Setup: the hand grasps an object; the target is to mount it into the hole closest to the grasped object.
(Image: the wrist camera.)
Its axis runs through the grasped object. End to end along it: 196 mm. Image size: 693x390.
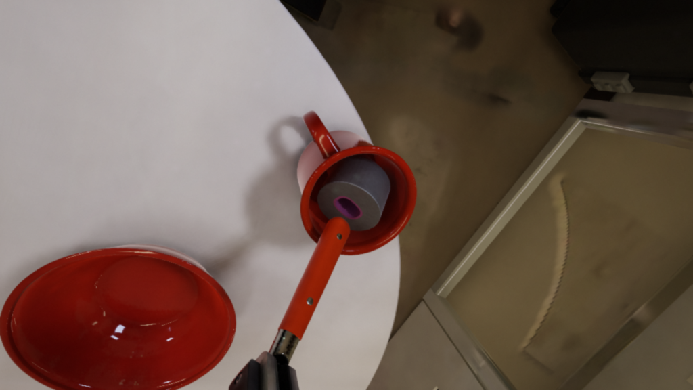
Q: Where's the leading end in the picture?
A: [342, 220]

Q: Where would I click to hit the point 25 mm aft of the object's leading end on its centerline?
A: [330, 246]

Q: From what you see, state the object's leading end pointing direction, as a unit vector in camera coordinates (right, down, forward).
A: [0.32, -0.67, 0.67]

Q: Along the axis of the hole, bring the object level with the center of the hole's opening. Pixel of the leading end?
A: [348, 206]

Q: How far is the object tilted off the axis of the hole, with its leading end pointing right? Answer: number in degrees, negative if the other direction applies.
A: -0.4

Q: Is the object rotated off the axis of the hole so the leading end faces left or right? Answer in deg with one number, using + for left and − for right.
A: 0.4

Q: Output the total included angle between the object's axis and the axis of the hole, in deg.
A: 0.8
